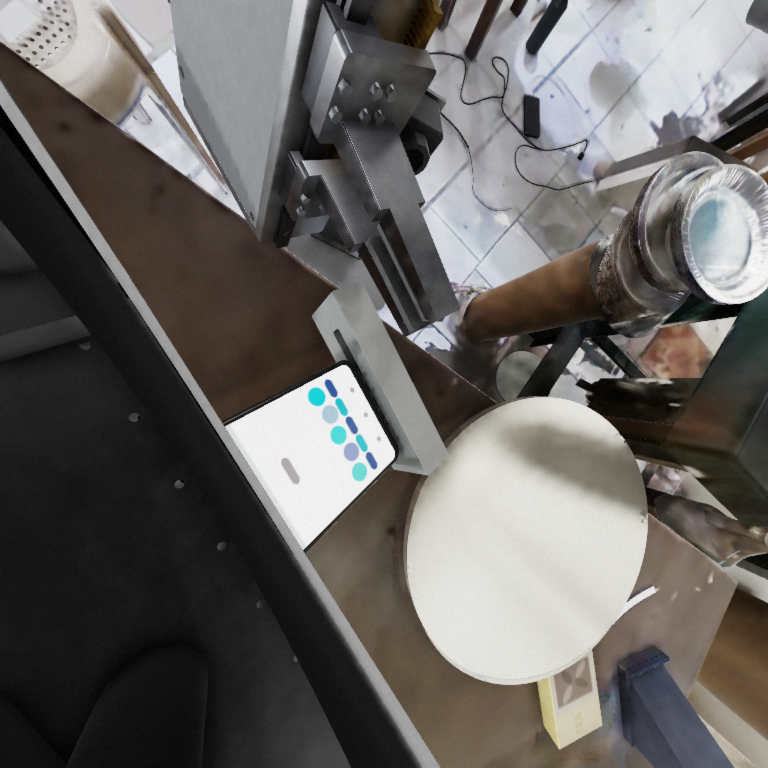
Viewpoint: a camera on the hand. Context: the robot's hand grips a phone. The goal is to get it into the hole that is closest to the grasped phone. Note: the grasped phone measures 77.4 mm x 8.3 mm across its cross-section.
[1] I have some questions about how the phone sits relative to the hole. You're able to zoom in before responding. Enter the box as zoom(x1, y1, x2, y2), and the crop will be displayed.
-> zoom(270, 250, 550, 530)
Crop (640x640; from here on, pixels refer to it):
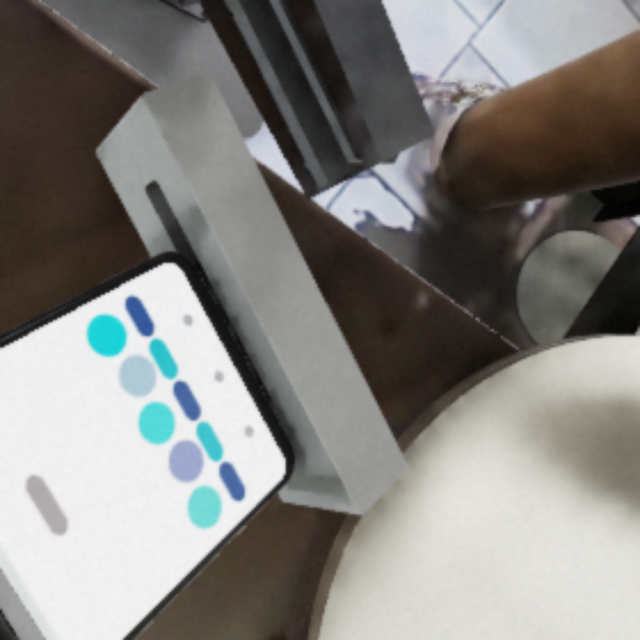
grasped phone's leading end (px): (238, 358)
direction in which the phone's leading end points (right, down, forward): [0.62, -0.43, 0.66]
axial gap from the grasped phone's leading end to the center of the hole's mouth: 3.6 mm
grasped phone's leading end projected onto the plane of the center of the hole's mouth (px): (247, 353)

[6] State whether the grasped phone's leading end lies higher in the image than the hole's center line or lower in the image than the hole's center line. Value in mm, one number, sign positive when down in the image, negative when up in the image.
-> 20.2

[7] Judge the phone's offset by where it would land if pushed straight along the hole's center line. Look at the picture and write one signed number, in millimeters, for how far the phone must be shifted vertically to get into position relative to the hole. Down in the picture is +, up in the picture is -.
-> -20.2 mm

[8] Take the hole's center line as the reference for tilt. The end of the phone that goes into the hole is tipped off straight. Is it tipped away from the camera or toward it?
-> away

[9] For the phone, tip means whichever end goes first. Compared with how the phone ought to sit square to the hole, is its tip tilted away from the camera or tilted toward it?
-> Away from the camera

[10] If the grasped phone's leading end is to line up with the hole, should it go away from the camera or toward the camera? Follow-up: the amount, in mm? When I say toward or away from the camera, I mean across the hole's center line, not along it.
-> 1.9 mm away
